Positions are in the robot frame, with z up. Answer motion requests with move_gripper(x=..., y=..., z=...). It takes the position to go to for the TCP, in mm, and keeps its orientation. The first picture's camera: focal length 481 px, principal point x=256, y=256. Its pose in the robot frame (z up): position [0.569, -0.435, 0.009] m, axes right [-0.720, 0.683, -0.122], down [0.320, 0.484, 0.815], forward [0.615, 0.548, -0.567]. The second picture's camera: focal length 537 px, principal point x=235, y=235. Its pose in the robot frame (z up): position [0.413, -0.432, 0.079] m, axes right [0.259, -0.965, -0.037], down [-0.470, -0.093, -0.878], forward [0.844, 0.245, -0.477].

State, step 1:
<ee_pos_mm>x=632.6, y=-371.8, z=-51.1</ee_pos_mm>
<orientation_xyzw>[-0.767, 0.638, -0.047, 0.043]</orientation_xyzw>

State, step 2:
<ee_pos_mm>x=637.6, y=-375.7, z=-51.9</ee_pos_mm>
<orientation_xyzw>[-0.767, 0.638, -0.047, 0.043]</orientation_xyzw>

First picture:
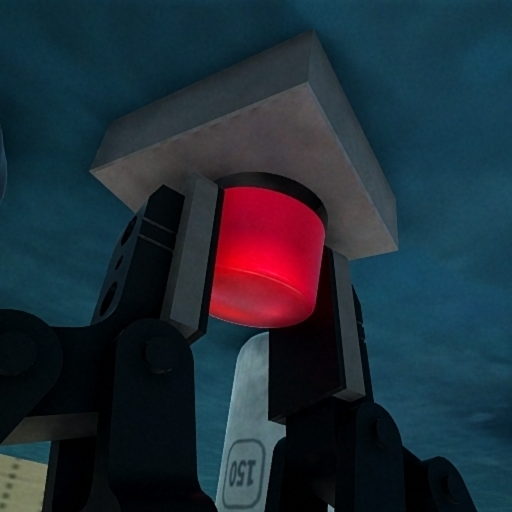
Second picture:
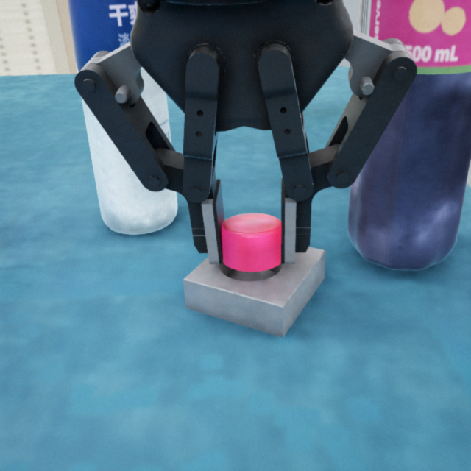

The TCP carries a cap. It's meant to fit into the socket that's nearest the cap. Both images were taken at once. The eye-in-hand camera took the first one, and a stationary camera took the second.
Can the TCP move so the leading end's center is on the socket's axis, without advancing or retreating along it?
move_gripper(x=639.4, y=-374.1, z=-51.9)
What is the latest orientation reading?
[-0.767, 0.638, -0.047, 0.043]
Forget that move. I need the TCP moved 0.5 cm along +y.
move_gripper(x=637.6, y=-370.7, z=-51.9)
